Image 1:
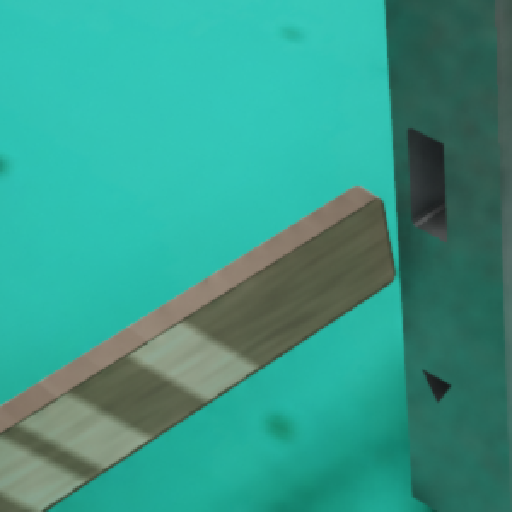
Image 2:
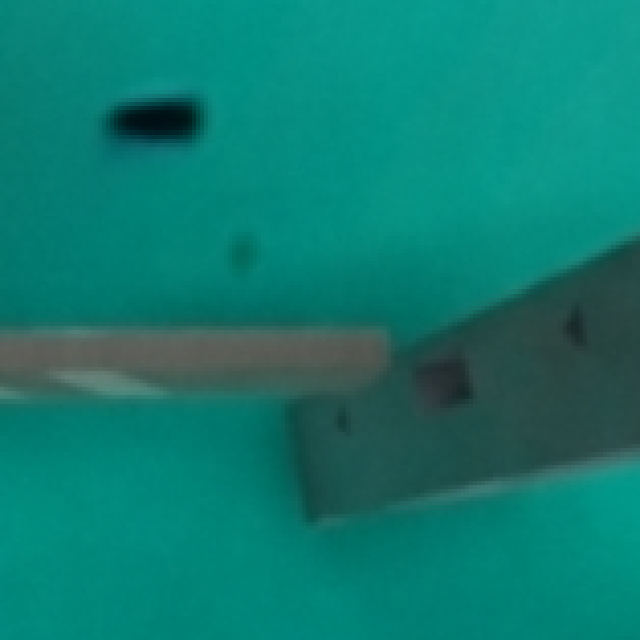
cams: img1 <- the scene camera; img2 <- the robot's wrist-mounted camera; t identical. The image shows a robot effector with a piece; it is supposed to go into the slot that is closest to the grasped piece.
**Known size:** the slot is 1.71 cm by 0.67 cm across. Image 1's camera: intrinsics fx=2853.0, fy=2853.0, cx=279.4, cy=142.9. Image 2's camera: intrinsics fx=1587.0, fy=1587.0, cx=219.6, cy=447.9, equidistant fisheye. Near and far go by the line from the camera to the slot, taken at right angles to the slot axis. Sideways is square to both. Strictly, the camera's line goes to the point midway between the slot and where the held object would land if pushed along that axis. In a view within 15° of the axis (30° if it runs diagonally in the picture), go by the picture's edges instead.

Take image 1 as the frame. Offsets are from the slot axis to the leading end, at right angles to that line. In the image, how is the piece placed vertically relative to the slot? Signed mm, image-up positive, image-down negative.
-1.3 mm

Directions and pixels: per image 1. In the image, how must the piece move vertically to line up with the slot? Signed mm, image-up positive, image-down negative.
+1.3 mm

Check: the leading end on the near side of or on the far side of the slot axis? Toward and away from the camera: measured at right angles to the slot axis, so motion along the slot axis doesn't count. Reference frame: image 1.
Far side

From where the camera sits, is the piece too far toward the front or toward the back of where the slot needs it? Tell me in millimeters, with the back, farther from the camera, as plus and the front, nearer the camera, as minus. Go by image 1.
+8.1 mm

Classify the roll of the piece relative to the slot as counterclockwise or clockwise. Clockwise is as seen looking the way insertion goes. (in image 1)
Counterclockwise

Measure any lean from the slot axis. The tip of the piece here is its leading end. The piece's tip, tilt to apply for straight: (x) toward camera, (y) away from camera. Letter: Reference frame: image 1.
y

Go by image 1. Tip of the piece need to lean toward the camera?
No
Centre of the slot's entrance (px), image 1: [427, 184]
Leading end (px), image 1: [379, 229]
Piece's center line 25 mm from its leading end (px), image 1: [238, 319]
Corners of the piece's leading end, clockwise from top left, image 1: [359, 180], [382, 194], [399, 278], [377, 263]
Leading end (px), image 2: [376, 361]
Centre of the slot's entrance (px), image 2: [440, 382]
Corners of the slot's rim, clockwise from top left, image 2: [410, 367], [462, 344], [473, 398], [419, 417]
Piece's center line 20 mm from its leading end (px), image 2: [222, 363]
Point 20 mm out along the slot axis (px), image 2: [291, 405]
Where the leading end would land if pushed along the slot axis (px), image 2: [413, 356]
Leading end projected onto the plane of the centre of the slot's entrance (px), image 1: [405, 211]
